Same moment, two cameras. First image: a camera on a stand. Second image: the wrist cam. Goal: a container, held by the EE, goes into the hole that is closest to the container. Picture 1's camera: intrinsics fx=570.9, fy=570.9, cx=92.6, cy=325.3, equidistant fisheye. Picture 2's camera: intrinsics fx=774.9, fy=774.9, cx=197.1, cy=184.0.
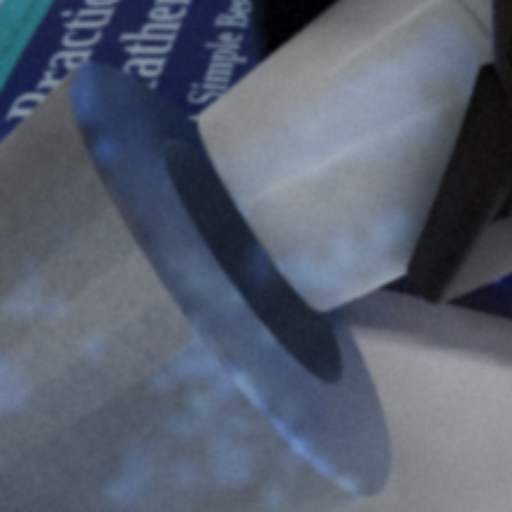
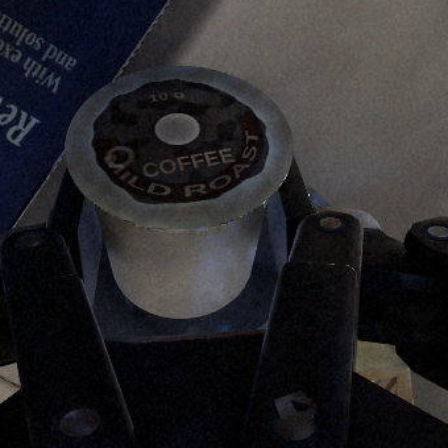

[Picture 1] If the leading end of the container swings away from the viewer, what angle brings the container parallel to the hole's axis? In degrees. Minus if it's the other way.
0
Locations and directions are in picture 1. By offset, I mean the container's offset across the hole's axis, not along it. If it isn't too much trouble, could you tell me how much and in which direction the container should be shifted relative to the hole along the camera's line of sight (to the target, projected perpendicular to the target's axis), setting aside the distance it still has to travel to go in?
3 mm toward the camera
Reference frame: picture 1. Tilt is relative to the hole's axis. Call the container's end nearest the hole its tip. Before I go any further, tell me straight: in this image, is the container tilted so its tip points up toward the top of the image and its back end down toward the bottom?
Yes
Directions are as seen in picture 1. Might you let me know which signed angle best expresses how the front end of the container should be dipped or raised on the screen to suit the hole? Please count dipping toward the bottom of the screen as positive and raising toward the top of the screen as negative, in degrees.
+4°
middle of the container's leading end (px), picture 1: (264, 212)
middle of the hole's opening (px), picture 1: (262, 255)
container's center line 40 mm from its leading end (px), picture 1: (468, 80)
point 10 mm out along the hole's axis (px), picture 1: (312, 218)
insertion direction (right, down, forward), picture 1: [-0.69, 0.52, 0.50]
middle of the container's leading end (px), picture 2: (182, 259)
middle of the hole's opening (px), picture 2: (205, 265)
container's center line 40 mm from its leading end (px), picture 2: (179, 155)
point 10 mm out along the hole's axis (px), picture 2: (203, 244)
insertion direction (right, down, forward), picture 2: [0.06, 0.63, 0.77]
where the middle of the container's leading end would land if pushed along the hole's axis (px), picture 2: (183, 267)
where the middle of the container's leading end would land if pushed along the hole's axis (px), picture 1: (245, 226)
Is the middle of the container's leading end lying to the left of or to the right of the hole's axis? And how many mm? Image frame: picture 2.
left, 6 mm
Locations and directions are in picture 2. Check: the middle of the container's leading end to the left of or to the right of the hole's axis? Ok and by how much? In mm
left, 6 mm
